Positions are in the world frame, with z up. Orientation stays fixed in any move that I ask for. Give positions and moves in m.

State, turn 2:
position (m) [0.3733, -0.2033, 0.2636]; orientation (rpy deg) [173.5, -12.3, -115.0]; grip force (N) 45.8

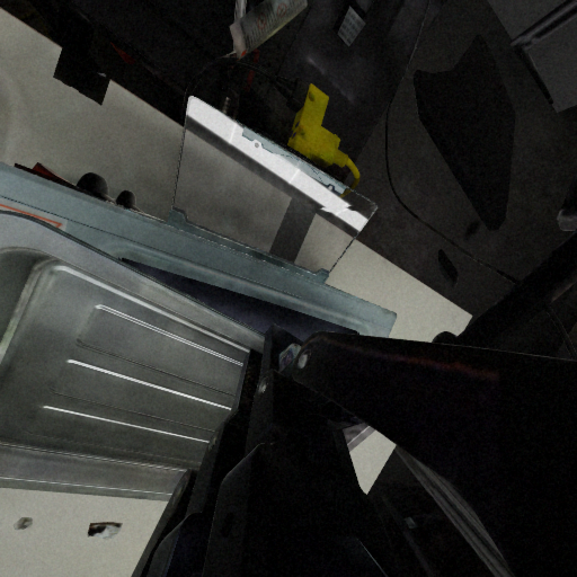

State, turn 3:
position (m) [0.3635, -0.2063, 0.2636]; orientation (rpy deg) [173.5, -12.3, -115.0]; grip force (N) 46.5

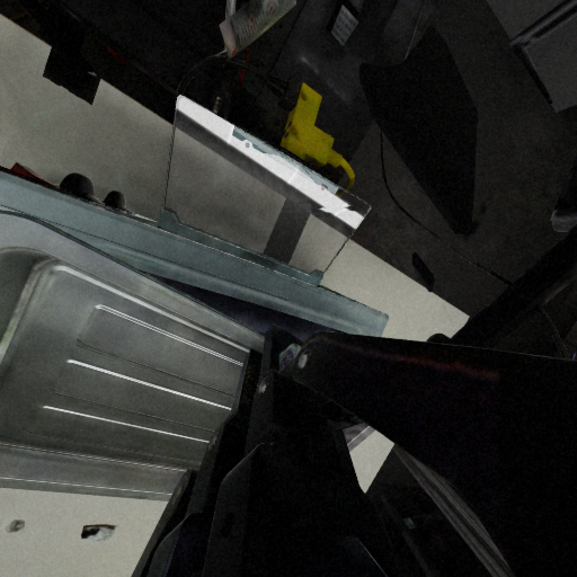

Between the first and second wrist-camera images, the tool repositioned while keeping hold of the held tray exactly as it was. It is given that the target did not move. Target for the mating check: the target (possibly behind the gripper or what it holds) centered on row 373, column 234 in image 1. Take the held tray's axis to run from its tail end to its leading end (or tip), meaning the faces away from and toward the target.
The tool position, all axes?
[0.3635, -0.2063, 0.2636]
